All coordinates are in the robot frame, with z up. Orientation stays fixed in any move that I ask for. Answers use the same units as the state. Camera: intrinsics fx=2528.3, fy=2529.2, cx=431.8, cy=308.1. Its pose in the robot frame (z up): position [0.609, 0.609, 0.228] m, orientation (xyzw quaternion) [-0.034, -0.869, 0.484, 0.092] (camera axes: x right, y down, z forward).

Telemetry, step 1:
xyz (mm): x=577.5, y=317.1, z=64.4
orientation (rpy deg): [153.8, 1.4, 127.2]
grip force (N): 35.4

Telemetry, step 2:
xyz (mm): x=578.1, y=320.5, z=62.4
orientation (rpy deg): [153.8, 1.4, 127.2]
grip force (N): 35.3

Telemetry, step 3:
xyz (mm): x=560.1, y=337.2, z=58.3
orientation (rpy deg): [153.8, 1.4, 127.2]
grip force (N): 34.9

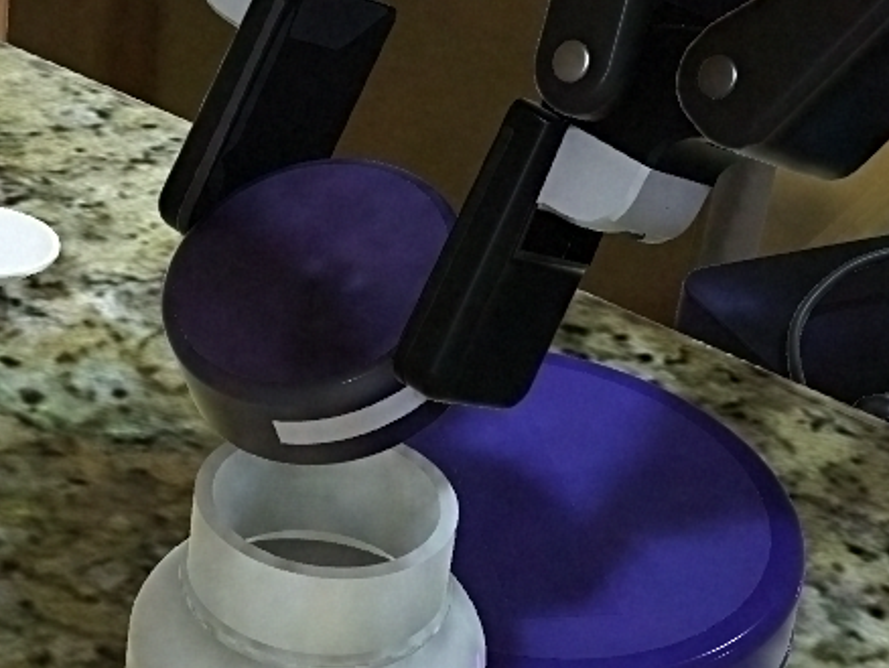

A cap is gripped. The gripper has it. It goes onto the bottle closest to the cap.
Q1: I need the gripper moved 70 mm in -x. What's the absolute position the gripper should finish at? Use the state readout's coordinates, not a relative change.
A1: x=490.1, y=337.2, z=58.3

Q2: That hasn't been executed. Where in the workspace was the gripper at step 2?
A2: x=578.1, y=320.5, z=62.4

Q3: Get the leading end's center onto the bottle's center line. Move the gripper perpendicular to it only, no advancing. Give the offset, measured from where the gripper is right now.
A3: x=-1.6, y=-1.2, z=0.0

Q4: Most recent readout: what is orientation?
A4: [153.8, 1.4, 127.2]
